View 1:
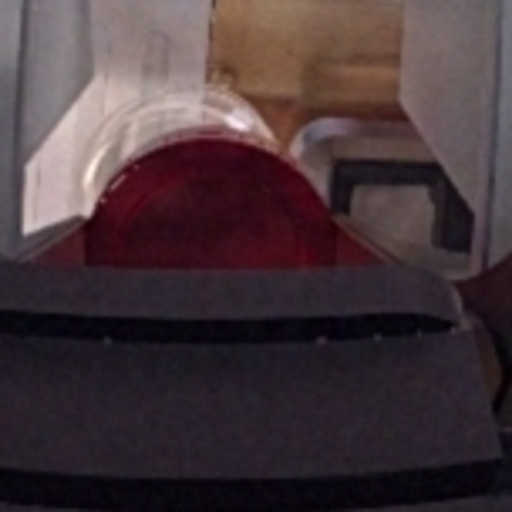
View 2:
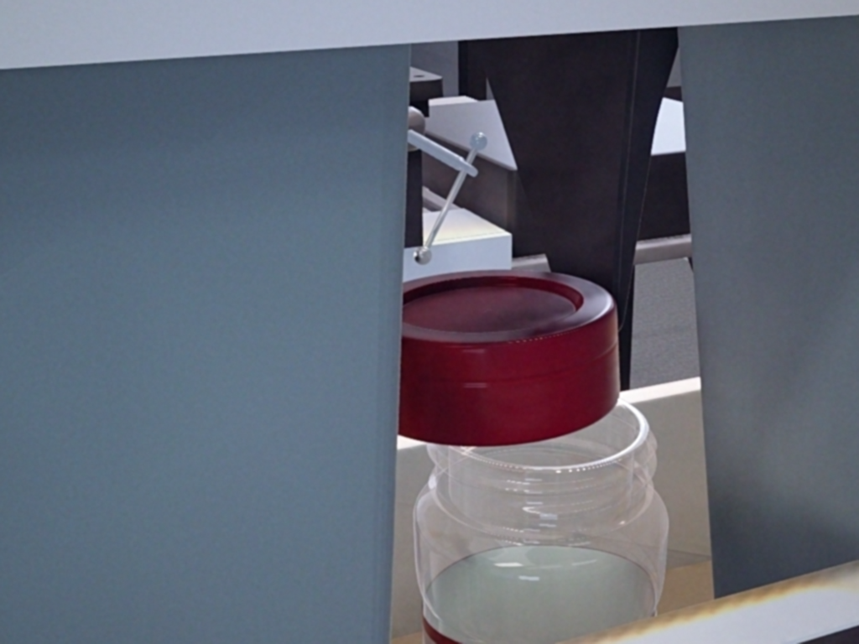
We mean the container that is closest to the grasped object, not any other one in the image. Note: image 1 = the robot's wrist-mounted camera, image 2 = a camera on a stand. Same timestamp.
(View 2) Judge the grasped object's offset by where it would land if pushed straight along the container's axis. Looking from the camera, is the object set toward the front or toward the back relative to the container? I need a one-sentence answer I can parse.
It is set toward the back.
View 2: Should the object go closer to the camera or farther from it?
Closer
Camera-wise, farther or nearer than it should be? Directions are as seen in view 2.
Farther
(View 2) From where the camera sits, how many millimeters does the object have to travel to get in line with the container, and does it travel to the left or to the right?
9.1 mm, to the right
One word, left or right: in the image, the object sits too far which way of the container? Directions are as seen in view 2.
left
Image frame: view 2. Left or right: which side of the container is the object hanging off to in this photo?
left
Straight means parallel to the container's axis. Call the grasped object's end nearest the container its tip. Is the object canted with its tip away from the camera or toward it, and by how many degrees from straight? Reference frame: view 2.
Tip toward the camera, 2°
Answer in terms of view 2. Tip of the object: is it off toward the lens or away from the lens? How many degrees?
Toward the lens, 2°
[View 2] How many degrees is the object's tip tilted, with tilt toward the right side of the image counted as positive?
2°
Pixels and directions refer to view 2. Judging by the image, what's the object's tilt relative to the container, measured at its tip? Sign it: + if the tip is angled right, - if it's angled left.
2°
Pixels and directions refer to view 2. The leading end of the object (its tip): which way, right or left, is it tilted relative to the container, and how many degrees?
Right, 2°
